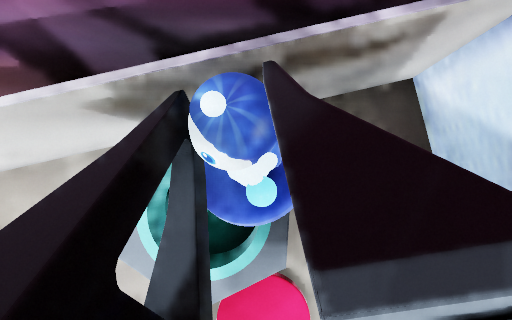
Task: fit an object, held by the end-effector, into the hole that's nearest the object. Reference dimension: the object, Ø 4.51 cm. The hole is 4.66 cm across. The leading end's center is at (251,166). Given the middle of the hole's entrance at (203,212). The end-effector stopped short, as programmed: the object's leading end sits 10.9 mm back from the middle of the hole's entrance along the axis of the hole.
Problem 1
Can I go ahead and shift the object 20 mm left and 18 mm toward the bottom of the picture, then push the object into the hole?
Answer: Not yet. Tilt the object's rear end 10° right and 16° toward the bottom of the picture, pivoting on its leading end. Then make that move, and guide it straight in.

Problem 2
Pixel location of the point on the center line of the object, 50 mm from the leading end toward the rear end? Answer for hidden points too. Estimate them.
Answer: (211,106)

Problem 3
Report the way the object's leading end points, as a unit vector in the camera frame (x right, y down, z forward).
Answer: [0.18, 0.32, 0.93]

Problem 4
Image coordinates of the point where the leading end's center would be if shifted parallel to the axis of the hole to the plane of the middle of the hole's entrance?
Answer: (251,167)

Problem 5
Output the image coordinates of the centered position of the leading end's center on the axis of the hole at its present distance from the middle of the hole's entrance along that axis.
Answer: (199,215)

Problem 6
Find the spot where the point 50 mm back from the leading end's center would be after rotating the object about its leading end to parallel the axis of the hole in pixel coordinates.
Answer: (247,161)
